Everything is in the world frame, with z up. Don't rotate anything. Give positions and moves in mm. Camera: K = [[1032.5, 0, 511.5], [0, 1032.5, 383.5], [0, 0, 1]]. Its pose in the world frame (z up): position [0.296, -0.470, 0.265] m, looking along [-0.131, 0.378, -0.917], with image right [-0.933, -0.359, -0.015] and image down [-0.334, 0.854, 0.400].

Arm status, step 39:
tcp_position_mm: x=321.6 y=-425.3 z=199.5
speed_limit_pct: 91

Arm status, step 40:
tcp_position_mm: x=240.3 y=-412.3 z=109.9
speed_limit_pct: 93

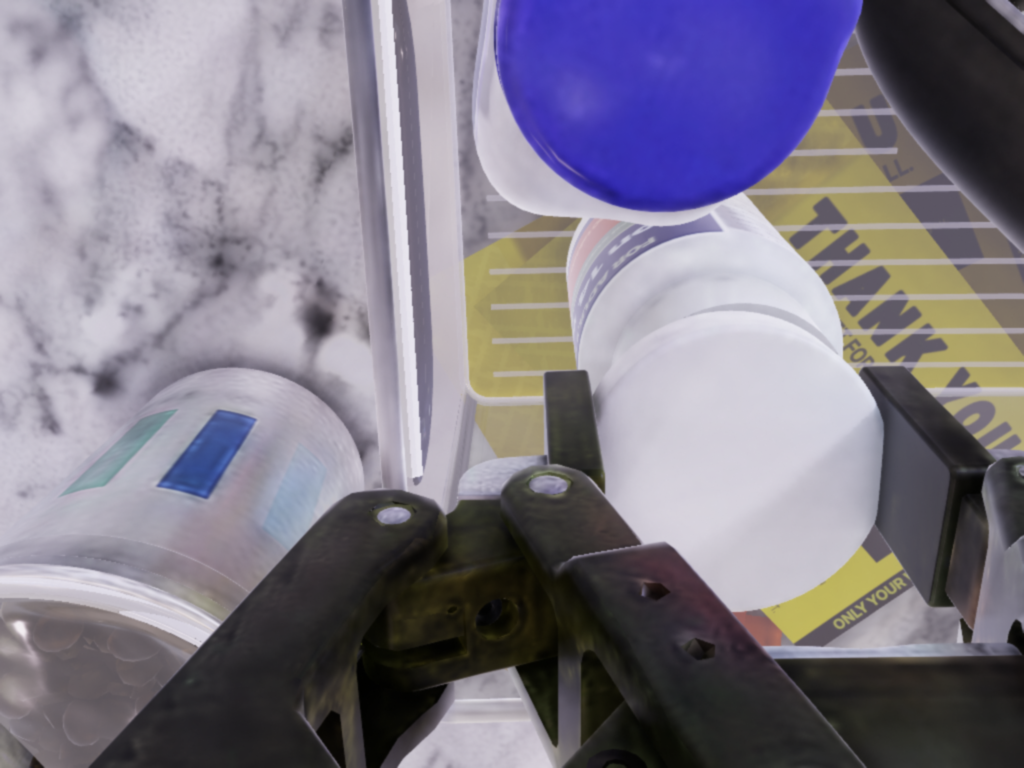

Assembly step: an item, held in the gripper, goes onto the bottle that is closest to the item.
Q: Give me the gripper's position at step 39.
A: x=321.6 y=-425.3 z=199.5

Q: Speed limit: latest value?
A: 93%

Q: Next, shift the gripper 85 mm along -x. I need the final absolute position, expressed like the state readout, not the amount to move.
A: x=155.3 y=-412.3 z=109.9

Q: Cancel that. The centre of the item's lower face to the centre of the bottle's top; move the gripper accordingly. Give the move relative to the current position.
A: x=-4.7 y=-1.1 z=-16.1
